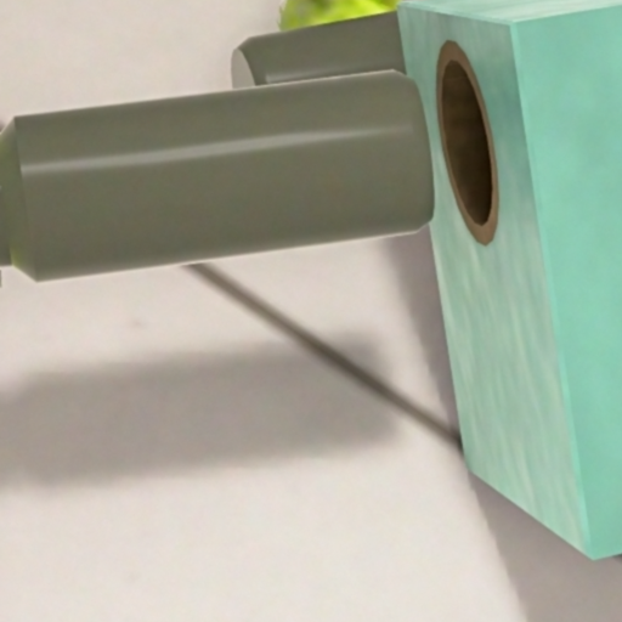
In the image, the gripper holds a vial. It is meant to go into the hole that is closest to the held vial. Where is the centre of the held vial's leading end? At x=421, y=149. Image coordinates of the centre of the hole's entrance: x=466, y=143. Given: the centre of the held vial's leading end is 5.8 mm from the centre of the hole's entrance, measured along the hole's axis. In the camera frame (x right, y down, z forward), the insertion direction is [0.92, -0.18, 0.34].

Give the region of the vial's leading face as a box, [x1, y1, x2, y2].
[406, 71, 436, 227]
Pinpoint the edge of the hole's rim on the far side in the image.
x=446, y=146
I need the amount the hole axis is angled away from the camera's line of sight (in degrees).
76°
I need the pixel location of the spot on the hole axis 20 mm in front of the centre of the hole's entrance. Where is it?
x=306, y=171
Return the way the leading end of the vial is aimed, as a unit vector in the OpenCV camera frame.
[0.96, -0.14, 0.25]
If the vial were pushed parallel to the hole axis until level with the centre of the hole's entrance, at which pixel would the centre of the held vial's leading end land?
x=466, y=141
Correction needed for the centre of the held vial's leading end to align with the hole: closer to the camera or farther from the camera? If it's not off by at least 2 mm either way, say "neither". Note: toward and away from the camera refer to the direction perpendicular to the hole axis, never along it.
neither
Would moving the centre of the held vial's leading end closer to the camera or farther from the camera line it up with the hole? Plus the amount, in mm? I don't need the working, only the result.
farther, 0.2 mm
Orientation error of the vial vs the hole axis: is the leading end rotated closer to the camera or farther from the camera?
closer
